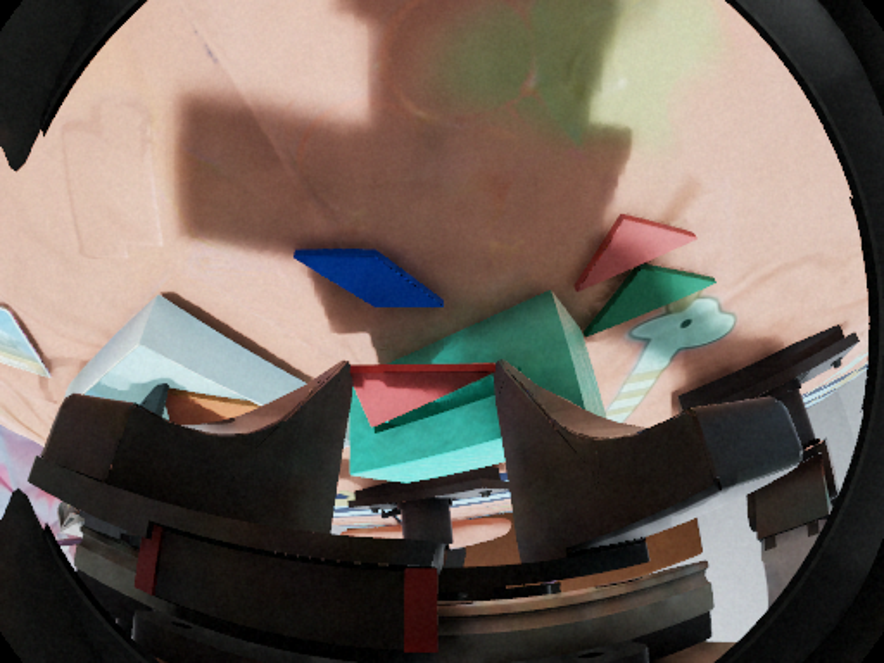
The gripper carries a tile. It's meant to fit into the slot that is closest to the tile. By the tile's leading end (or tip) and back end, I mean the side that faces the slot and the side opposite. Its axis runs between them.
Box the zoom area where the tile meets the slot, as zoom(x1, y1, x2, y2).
zoom(310, 270, 610, 570)
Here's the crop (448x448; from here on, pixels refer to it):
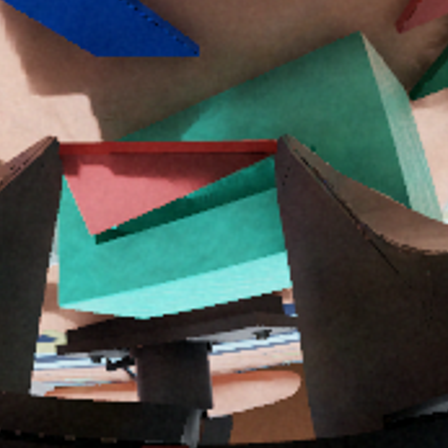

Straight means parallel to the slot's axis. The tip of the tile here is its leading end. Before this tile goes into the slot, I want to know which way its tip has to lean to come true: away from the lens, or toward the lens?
Away from the lens

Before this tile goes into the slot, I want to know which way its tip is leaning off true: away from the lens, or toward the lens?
Toward the lens

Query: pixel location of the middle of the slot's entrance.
(192, 202)

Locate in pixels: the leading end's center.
(171, 196)

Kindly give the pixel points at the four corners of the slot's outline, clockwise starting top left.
(94, 223), (314, 144), (320, 171), (95, 245)

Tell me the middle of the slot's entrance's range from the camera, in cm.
17.8 cm

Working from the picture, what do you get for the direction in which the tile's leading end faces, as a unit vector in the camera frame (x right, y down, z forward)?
[0.70, 0.41, 0.58]

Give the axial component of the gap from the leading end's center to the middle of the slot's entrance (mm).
7

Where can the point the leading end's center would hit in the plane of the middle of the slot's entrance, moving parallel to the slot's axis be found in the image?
(184, 201)

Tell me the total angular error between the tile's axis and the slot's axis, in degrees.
10
